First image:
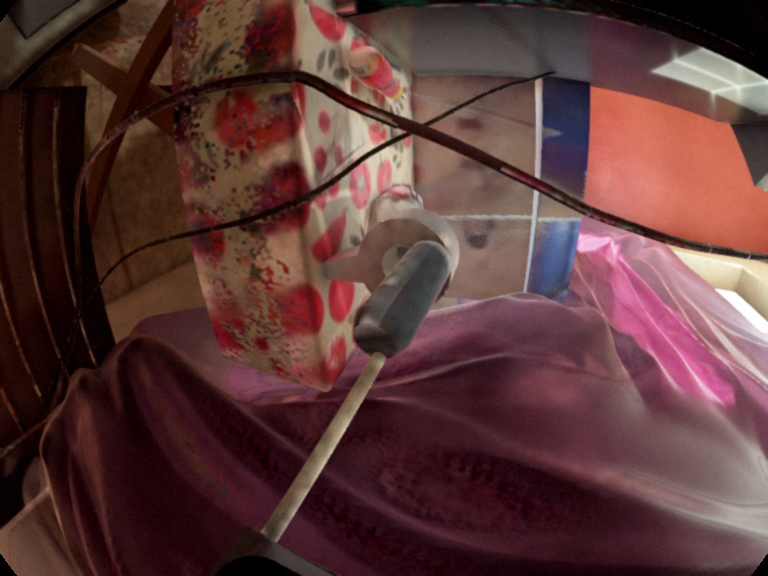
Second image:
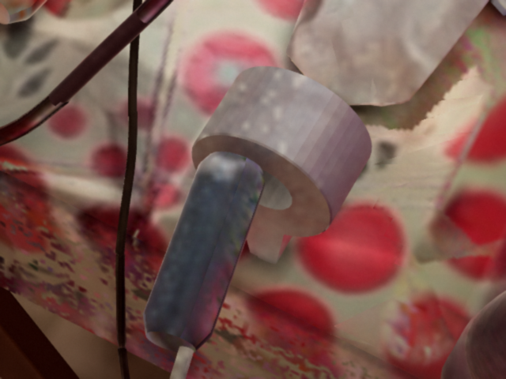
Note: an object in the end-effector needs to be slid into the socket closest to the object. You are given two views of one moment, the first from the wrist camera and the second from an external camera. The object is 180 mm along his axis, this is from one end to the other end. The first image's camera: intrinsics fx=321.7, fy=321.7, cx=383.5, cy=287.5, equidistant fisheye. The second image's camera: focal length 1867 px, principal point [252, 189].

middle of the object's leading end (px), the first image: [432, 257]
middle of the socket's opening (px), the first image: [402, 266]
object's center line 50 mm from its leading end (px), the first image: [391, 321]
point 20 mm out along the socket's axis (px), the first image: [390, 280]
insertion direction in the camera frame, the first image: [0.33, -0.38, 0.86]
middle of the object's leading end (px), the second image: [236, 162]
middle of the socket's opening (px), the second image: [260, 187]
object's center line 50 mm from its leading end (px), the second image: [188, 304]
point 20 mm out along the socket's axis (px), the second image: [231, 234]
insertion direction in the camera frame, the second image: [0.47, -0.76, 0.46]
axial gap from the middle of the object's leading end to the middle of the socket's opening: 5.0 mm
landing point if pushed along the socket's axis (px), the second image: [244, 150]
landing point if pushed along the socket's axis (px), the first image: [434, 254]
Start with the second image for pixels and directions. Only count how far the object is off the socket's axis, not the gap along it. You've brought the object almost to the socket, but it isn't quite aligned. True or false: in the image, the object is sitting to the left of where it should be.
True
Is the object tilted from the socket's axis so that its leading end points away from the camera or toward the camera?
toward
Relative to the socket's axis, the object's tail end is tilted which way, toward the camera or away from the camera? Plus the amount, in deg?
away, 4 degrees
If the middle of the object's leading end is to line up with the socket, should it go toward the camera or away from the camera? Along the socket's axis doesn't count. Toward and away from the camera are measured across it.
away
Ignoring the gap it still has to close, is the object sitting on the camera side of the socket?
Yes
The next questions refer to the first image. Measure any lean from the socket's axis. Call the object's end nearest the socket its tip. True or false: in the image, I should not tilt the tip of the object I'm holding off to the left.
False
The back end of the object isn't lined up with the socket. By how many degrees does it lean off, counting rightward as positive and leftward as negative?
-5°
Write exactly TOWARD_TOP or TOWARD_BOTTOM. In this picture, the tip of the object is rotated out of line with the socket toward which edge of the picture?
TOWARD_TOP
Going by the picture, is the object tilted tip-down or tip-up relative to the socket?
tip-up
